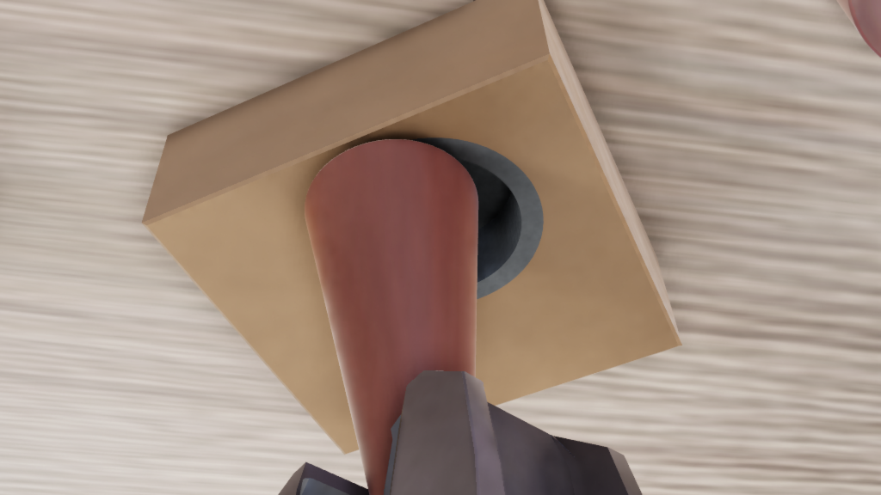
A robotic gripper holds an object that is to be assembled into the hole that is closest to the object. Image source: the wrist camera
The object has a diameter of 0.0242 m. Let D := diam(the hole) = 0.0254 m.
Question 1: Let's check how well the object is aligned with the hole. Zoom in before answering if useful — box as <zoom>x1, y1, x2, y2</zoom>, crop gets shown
<zoom>140, 20, 590, 470</zoom>
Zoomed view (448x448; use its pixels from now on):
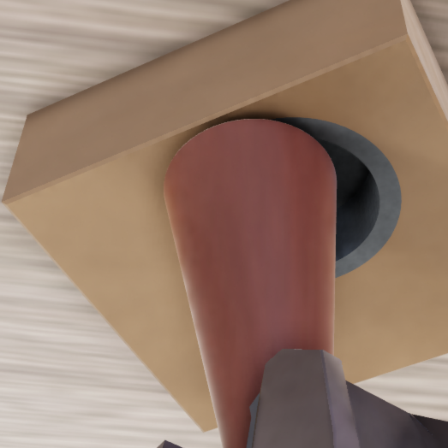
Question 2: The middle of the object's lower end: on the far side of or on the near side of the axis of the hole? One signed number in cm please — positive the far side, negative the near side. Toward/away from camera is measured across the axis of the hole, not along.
-0.50
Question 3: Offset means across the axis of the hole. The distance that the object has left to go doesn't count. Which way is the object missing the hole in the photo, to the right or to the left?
It's missing it to the left.
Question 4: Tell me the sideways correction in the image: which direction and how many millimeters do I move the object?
Right, 5.8 mm
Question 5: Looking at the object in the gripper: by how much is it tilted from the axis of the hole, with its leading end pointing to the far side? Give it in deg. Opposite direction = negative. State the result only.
-1
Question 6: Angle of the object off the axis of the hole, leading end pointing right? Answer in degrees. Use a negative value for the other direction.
-4
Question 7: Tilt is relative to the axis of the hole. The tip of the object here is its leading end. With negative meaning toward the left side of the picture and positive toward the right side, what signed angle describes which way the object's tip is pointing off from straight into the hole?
-4°
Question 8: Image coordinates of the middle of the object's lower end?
(250, 186)
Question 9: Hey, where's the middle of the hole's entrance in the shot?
(291, 207)
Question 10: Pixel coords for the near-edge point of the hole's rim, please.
(291, 136)
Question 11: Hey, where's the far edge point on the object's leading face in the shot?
(252, 249)
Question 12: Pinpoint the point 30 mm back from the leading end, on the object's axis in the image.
(265, 349)
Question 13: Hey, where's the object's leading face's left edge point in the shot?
(163, 191)
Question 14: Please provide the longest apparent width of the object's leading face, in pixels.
173 px
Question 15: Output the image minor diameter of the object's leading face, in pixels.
131 px
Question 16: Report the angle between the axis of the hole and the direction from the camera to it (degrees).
40°
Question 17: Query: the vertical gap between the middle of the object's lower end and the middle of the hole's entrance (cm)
0.13 cm
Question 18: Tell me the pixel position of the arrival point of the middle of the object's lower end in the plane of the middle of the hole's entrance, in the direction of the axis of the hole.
(250, 180)
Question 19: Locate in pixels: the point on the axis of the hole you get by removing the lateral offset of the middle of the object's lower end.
(292, 213)
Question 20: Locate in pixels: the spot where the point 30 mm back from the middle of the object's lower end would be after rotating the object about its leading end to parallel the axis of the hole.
(249, 346)
